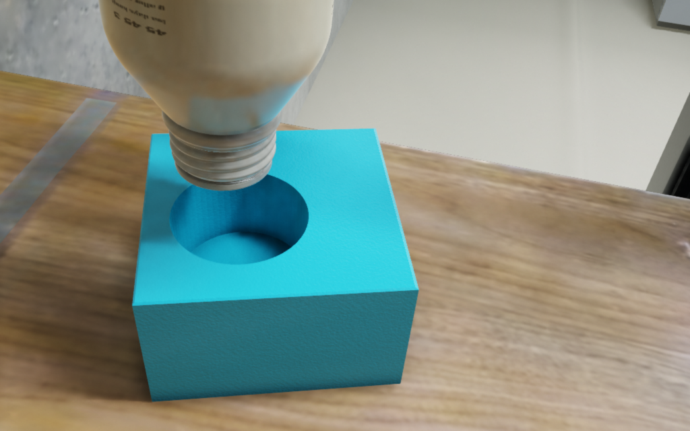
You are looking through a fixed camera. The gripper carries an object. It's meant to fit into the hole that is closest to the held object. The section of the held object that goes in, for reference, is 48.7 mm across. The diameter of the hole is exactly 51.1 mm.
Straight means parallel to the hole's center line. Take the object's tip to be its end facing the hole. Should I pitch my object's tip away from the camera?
Yes.
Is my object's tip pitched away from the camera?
No.
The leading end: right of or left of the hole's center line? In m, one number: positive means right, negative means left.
-0.005
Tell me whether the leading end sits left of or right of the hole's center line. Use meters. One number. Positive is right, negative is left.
-0.005
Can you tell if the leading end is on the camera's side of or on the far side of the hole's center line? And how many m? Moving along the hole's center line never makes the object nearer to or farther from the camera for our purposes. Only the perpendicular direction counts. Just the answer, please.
Camera's side, 0.001 m
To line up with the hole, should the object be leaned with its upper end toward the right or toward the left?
Its upper end should be leaned toward the left.
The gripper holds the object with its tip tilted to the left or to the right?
The tip is tilted to the left.
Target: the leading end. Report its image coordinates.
x=224, y=161
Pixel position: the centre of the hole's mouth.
x=239, y=214
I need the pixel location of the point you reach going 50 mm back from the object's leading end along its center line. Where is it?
x=220, y=27
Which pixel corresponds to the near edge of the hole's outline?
x=243, y=264
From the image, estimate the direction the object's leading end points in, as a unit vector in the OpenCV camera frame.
[-0.08, 0.76, 0.65]
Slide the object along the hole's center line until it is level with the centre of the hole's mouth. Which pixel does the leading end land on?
x=227, y=217
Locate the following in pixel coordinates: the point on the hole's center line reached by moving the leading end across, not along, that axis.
x=237, y=159
